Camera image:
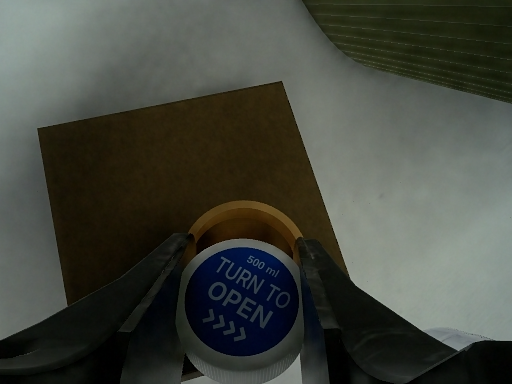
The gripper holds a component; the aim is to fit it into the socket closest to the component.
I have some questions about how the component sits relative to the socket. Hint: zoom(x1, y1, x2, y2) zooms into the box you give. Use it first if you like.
zoom(100, 124, 360, 384)
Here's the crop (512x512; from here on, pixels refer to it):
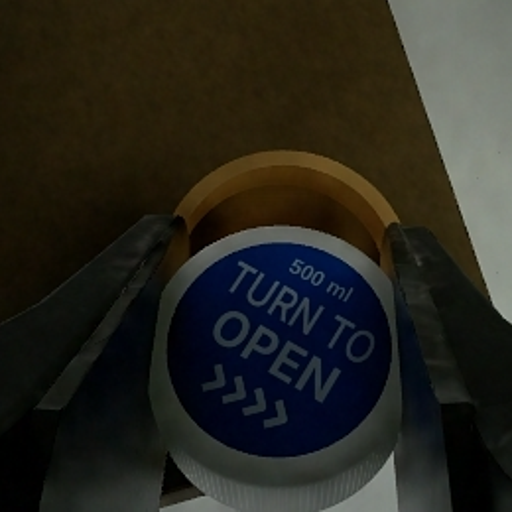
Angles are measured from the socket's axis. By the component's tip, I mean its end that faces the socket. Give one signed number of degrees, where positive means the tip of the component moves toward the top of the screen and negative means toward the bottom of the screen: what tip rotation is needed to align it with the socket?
9
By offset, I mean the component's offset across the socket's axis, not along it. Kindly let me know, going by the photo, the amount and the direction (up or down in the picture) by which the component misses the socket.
Down, 19.7 mm
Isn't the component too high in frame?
No
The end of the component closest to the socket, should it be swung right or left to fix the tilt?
It should be swung left.
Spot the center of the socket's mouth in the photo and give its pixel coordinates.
[287, 270]
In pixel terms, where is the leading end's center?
[281, 387]
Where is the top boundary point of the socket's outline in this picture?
[287, 165]
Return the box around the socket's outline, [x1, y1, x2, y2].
[174, 165, 397, 383]
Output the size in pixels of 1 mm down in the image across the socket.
6.8
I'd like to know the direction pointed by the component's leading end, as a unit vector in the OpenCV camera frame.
[0.00, 0.51, 0.86]
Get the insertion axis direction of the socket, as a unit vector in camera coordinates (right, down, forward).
[-0.10, 0.37, 0.93]
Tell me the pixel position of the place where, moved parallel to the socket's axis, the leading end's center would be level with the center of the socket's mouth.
[270, 409]
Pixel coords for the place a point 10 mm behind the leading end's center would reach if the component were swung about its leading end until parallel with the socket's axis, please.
[288, 373]
